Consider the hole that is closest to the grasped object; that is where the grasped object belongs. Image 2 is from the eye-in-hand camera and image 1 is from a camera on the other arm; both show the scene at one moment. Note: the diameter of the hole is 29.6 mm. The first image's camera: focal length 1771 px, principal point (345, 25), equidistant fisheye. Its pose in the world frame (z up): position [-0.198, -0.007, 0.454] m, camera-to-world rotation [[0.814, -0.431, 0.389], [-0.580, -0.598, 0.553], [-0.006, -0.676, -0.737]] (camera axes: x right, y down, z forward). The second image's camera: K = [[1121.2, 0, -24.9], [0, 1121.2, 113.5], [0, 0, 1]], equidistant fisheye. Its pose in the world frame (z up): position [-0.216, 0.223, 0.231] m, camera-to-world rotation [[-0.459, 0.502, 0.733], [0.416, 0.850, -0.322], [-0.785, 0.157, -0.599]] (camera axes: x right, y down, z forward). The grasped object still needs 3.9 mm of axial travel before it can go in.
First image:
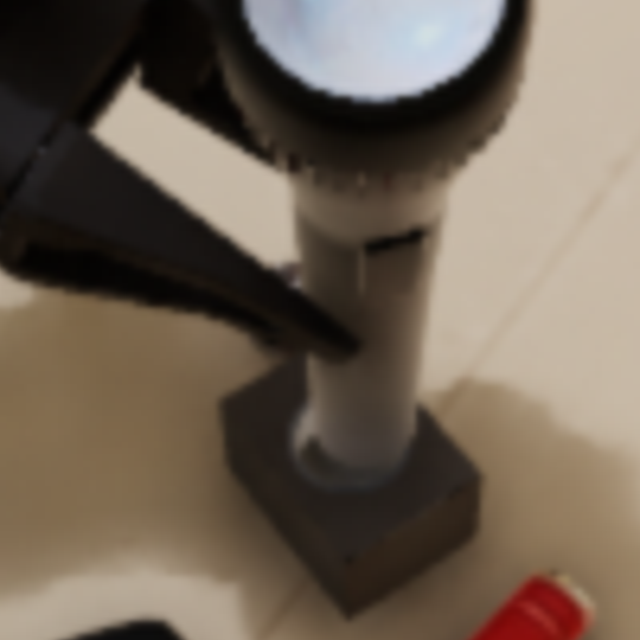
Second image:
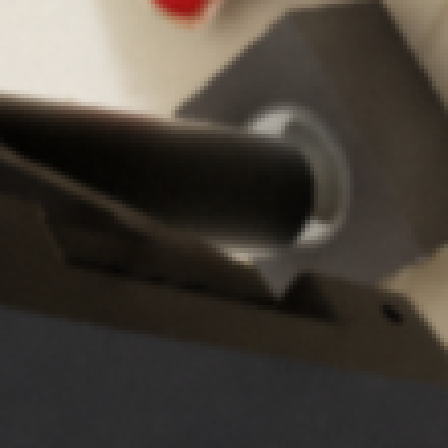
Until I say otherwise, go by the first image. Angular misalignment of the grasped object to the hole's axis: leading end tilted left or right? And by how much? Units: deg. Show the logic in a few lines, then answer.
Leading end at (363, 419)
50 mm back along its center line: (365, 368)
If it were straight, that would be at (364, 319)
The difference has a component of 0.6 px right
At about 4.07 px/mm, that's 0.6 / 4.07 = 0.1 mm
Its tail end leans asin(0.1 / 50) = 0° that way
Final answer: 0°
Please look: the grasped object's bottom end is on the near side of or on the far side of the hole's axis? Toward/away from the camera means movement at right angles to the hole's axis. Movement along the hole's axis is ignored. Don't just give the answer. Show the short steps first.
The first image: leading end at (363, 419), hole at (349, 439)
The second image: leading end at (265, 195), hole at (289, 177)
Let g be the gap along the axis, d the offset away from the first image's camera, and s the offset to the right in the first image
s ≈ 3.8 mm
In the first image it looks 5.3 mm out along the axis: 0.49 g + 0.87 d - 0.01 s = 5.3
In the second image it looks 2.2 mm across the axis (down is positive): 0.93 d - 0.37 s = 2.2
Solving: g = 4.0 mm, d = 3.9 mm
Final answer: Far side
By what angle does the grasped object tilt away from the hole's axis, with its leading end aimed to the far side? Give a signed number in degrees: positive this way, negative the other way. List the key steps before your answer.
If it were straight, the grasped object would be seen about 30° from end-on
It's seen about 15° from end-on
Its tail end leans 30 - 15 = 15° to the near side, so its leading end points to the far side
Final answer: +15
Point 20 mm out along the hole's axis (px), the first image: (349, 402)
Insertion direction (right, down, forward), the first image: [0.01, 0.68, 0.74]
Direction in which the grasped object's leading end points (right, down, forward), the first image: [0.00, 0.46, 0.89]
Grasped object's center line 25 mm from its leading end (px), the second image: (195, 188)
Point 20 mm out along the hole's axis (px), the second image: (233, 195)
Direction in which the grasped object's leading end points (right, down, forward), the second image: [0.78, 0.11, 0.62]
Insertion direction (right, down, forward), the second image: [0.79, -0.16, 0.60]
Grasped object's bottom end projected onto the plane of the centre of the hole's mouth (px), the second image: (276, 191)
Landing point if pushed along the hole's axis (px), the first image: (363, 426)
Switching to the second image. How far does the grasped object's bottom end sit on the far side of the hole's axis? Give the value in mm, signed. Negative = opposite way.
+5.0
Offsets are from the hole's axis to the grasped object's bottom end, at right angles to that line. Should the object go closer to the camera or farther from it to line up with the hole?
Closer
